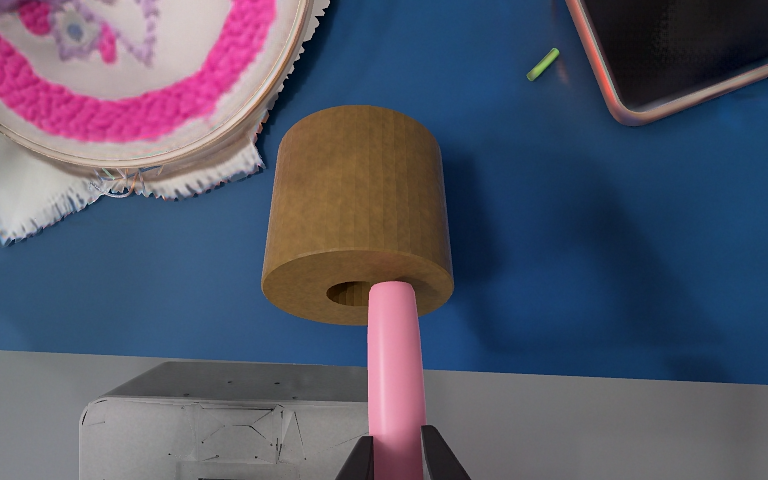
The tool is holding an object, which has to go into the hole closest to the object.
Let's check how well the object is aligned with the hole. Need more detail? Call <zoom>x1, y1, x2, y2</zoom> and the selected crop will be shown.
<zoom>210, 90, 600, 480</zoom>
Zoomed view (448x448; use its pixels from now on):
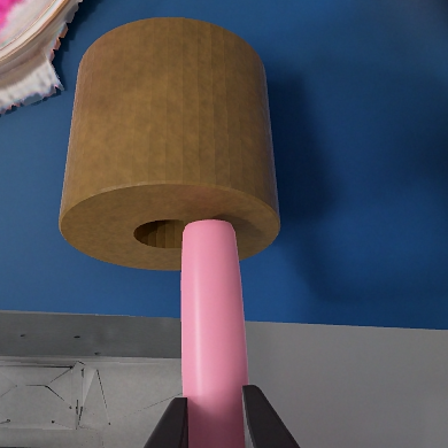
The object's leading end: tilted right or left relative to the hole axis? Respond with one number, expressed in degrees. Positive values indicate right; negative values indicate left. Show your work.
Leading end at (208, 226)
30 mm back along its center line: (214, 367)
If it were straight, that would be at (211, 365)
The difference has a component of 3.7 px right
At about 4.96 px/mm, that's 3.7 / 4.96 = 0.7 mm
Its back end leans asin(0.7 / 30) = 1° that way, so its leading end points left
Answer: -1
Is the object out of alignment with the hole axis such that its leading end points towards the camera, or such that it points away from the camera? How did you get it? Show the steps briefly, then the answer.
If it were straight, the object would be seen about 66° from end-on
It's seen about 74° from end-on
Its back end leans 74 - 66 = 8° away from the camera, so its leading end points towards the camera
Answer: towards
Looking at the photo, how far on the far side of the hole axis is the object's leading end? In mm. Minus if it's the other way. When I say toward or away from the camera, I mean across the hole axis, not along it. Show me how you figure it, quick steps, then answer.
Leading end at (208, 226), hole at (170, 234)
Gap along the axis ≈ 3.7 mm
Pushed straight in, it lands at (208, 211)
Its miss has a component of 22.8 px towards the camera
Scale that way ≈ 1.7 px/mm
Offset = 22.8 / 1.7 = 13.4 mm
Answer: -13.4
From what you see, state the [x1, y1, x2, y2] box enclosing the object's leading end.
[182, 218, 234, 233]
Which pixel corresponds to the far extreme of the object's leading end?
(207, 233)
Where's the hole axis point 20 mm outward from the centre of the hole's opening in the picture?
(169, 314)
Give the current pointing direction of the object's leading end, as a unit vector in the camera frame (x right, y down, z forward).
[-0.04, -0.93, 0.37]
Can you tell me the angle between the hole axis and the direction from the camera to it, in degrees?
67
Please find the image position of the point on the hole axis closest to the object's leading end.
(170, 248)
